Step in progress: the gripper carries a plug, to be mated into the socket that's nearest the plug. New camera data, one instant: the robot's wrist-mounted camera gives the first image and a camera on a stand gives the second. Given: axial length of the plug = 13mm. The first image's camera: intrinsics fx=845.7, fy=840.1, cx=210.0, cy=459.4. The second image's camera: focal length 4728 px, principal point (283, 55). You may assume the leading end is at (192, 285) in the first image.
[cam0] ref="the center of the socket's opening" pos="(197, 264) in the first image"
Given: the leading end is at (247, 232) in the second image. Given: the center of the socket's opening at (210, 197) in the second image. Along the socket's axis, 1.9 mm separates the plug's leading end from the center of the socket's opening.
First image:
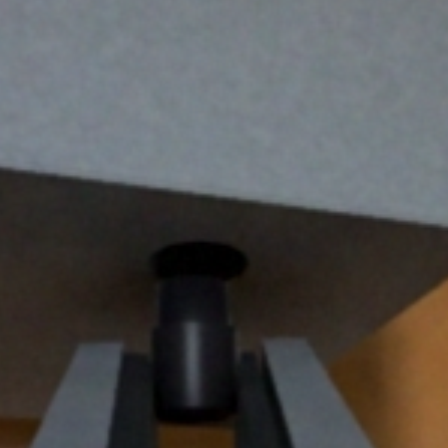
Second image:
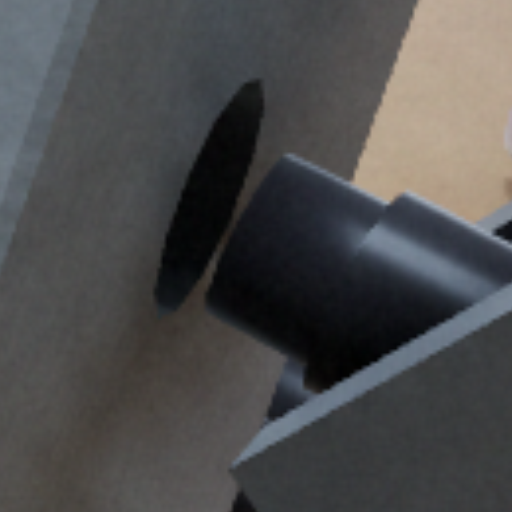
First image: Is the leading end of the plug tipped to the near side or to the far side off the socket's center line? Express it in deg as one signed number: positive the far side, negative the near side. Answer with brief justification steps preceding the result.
Leading end at (192, 285)
10 mm back along its center line: (194, 392)
If it were straight, that would be at (194, 389)
The difference has a component of 3.3 px to the far side
At about 3.07 px/mm, that's 3.3 / 3.07 = 1.1 mm
Its back end leans asin(1.1 / 10) = 6° that way, so its leading end points to the near side
Answer: -6
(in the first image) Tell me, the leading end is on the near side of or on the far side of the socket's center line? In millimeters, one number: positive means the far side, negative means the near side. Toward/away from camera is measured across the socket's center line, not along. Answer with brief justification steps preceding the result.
The first image: leading end at (192, 285), socket at (197, 264)
The second image: leading end at (247, 232), socket at (210, 197)
Let g be the gap along the axis, d the offset away from the first image's camera, and s the offset to the right in the first image
s ≈ -0.5 mm
In the first image it looks 1.9 mm out along the axis: 0.91 g + 0.41 d = 1.9
In the second image it looks 0.7 mm across the axis (down is positive): 0.9 d - 0.43 s = 0.7
Solving: g = 1.8 mm, d = 0.5 mm
Answer: 0.5
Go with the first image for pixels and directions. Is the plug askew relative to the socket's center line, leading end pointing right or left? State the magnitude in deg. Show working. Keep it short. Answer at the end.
Leading end at (192, 285)
10 mm back along its center line: (194, 392)
If it were straight, that would be at (194, 389)
The difference has a component of 0.6 px right
At about 11.08 px/mm, that's 0.6 / 11.08 = 0.1 mm
Its back end leans asin(0.1 / 10) = 1° that way, so its leading end points left
Answer: left, 1°
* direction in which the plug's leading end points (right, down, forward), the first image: [-0.02, -1.00, 0.09]
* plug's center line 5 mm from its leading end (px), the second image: (367, 295)
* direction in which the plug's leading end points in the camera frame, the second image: [-0.88, -0.45, 0.16]
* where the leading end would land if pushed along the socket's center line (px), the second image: (201, 213)
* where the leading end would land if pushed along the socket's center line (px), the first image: (192, 266)
